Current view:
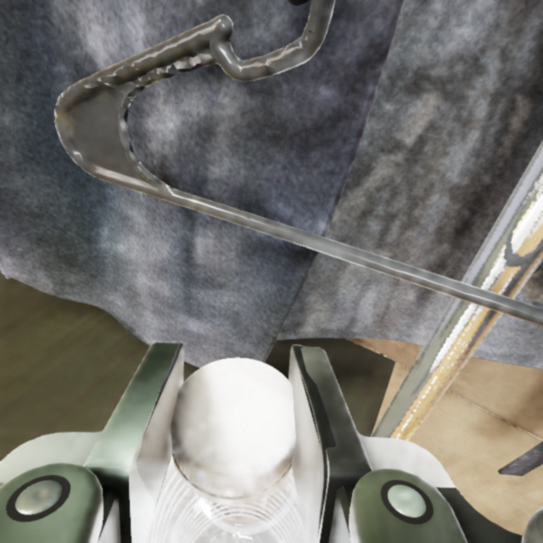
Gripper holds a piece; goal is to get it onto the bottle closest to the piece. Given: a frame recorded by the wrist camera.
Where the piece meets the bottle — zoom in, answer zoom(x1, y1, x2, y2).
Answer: zoom(110, 283, 370, 543)
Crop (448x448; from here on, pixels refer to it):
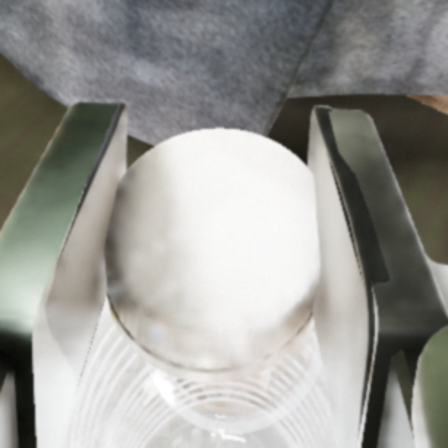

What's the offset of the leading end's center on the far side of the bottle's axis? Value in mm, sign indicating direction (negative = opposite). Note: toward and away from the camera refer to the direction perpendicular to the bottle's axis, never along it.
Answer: -2.1

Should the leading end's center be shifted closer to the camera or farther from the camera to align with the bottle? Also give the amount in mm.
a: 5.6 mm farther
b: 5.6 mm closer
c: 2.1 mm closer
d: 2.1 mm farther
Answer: d

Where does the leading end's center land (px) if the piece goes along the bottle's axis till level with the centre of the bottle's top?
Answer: x=215, y=305

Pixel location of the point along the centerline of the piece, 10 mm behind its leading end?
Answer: x=218, y=221

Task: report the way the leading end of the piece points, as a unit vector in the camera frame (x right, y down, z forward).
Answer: [-0.08, 0.80, 0.59]

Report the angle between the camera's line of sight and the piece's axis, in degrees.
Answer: 29.2°

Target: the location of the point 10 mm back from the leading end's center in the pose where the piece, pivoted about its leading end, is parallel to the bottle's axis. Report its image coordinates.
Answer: x=218, y=228

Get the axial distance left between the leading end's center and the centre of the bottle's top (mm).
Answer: 12.9 mm

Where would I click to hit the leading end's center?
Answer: x=216, y=265

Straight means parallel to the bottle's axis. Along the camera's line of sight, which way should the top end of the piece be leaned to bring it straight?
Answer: Toward the camera

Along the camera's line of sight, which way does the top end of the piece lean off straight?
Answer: Away from the camera

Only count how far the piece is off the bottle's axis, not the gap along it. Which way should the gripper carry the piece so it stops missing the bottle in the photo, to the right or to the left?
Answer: It should carry it to the right.

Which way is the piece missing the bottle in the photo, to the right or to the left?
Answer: It's missing it to the left.

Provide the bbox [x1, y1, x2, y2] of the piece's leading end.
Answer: [106, 175, 323, 383]

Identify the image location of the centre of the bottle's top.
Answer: x=239, y=291

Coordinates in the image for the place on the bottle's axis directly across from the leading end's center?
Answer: x=243, y=250

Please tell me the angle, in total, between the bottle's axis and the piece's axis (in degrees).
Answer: 4.9°
